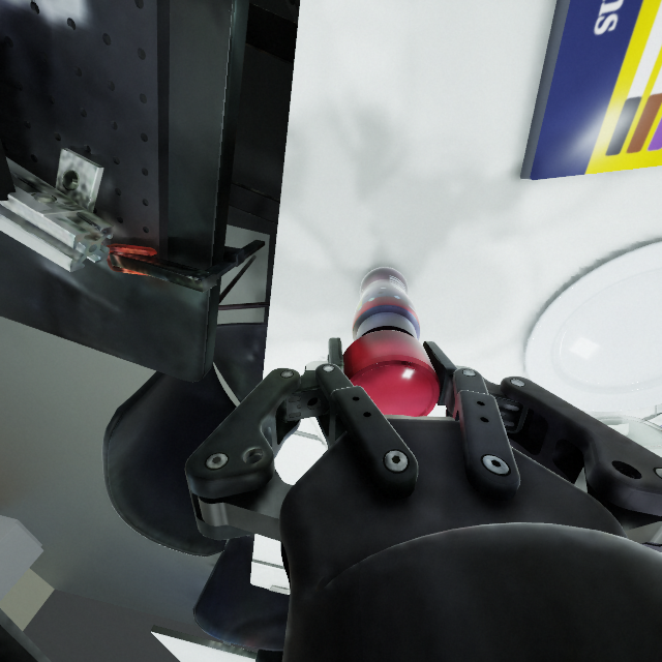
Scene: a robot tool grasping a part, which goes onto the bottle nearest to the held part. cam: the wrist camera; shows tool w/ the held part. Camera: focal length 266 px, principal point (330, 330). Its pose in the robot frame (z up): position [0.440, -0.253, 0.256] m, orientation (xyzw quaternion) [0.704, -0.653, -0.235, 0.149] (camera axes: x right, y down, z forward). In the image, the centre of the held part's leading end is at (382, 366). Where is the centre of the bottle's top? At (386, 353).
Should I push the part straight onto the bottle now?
Not yet. Tilt the part's back end 6° left, pivoting on its leading end. Shift the part 3 mm right and 3 mm farther from the camera. Then slide it straight on.

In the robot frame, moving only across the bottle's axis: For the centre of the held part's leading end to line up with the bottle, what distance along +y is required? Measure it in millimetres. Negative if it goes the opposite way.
-3

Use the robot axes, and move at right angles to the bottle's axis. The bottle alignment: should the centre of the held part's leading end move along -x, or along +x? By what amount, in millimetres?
2 mm -x

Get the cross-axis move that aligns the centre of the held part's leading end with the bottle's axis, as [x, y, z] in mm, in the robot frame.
[-2.1, -3.2, 0.0]

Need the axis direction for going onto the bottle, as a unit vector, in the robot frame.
[0.00, 0.00, -1.00]
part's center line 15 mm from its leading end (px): (386, 383)
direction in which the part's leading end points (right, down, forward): [0.04, -0.50, 0.87]
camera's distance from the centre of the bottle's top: 17.9 cm
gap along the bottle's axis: 17 mm
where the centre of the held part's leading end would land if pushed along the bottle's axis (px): (382, 350)
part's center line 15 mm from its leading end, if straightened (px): (383, 383)
